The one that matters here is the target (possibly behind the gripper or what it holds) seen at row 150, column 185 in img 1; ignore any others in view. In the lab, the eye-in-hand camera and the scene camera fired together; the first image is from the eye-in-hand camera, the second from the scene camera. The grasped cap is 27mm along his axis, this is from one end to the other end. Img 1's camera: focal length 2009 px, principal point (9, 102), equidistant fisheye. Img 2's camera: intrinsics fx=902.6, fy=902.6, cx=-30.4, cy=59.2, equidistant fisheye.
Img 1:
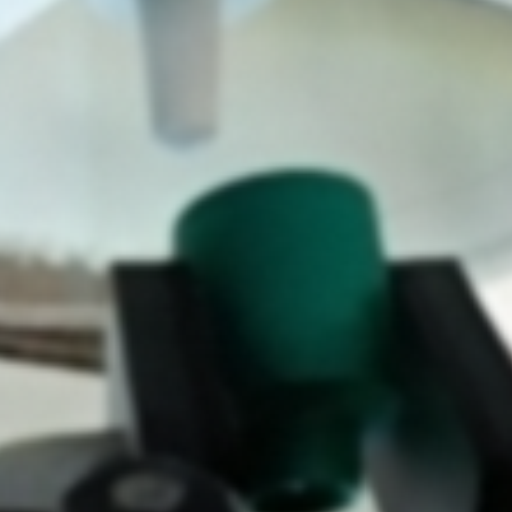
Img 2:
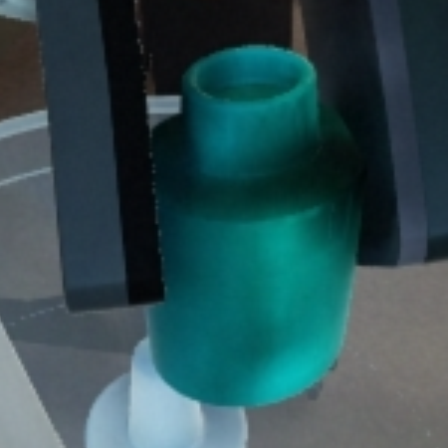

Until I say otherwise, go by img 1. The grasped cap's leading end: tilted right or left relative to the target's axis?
left
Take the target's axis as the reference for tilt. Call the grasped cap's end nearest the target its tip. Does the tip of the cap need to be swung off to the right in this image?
Yes.
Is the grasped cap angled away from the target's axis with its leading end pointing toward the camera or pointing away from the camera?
away
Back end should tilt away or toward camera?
away
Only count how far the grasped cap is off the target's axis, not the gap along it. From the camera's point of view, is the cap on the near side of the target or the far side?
The far side.
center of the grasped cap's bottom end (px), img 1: (272, 214)
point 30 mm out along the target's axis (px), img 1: (198, 493)
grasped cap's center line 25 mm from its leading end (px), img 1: (298, 479)
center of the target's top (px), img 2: (161, 348)
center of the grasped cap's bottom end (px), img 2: (247, 340)
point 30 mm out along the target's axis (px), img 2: (143, 114)
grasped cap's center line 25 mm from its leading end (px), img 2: (248, 99)
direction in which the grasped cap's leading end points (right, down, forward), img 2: [0.17, 0.89, 0.42]
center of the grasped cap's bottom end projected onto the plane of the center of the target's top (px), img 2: (246, 368)
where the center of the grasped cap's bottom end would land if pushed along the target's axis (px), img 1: (269, 164)
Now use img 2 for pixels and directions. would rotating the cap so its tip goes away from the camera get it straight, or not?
yes
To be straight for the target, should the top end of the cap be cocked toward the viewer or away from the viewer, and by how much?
Toward the viewer, 11°
